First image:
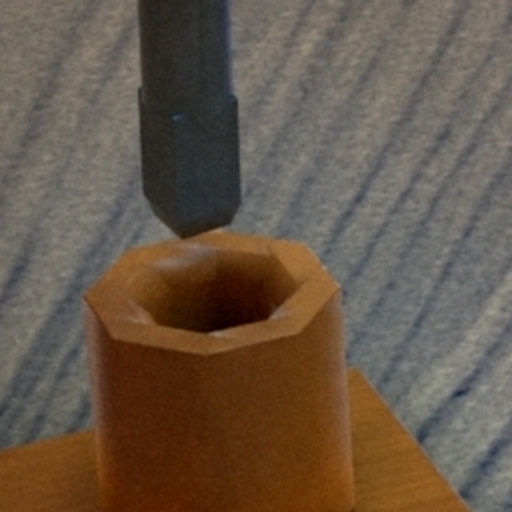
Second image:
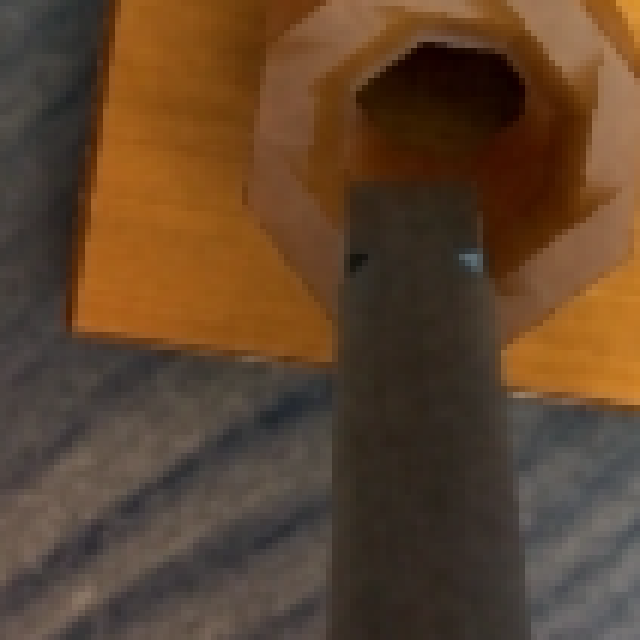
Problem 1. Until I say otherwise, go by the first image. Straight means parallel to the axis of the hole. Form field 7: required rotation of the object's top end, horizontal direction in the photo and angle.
Left, 2°
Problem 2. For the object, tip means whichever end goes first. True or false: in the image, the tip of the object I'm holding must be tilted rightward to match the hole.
True
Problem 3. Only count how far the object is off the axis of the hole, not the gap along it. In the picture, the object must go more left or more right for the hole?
More right
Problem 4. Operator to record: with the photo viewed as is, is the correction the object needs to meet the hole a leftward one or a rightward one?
Rightward
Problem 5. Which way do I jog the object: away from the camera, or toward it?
away
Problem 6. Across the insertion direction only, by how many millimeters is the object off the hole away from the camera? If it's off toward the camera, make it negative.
-3.1 mm
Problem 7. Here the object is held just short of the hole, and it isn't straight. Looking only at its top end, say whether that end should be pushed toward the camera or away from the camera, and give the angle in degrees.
Away from the camera, 3°
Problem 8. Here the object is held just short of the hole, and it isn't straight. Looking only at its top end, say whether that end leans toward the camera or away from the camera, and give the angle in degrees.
Toward the camera, 3°
